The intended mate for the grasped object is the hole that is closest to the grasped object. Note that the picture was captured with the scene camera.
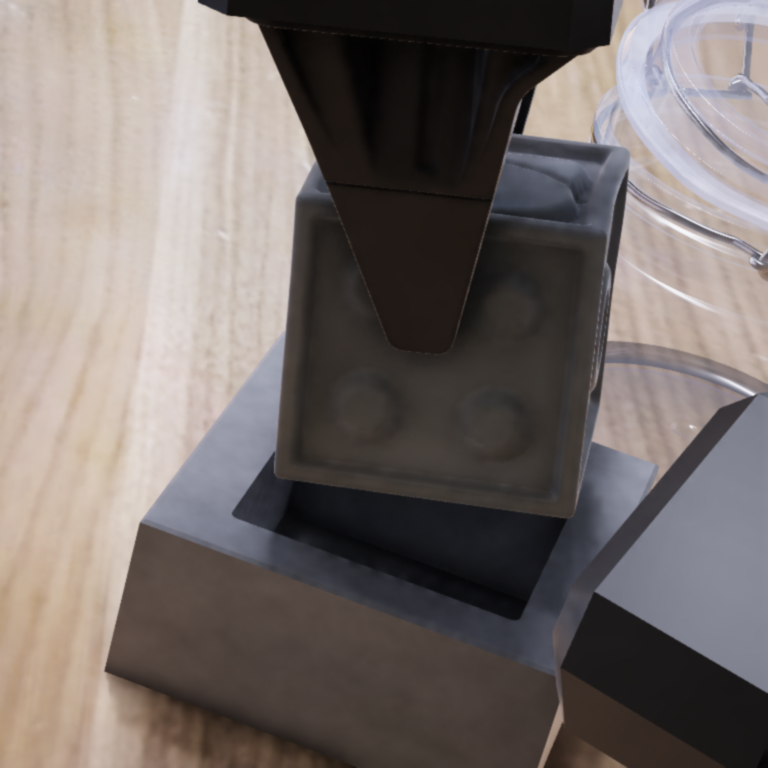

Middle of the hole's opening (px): (413, 498)
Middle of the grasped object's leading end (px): (442, 445)
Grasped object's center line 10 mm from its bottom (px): (447, 396)
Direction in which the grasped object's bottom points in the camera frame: [-0.09, 0.93, 0.36]
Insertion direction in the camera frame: [-0.24, 0.84, 0.48]

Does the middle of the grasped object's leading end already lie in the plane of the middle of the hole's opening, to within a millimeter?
No
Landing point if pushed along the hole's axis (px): (426, 498)
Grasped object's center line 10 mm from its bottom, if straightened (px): (455, 400)

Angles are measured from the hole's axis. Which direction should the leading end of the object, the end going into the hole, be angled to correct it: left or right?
left

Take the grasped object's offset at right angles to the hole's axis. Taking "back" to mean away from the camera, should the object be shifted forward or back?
forward

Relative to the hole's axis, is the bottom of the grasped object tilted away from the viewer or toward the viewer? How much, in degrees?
7° toward

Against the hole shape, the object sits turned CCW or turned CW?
CCW

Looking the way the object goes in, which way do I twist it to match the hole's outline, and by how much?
Clockwise, 6°

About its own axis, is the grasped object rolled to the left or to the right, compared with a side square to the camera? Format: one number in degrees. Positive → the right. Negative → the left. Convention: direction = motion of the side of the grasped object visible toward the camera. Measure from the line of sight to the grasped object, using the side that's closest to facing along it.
-6
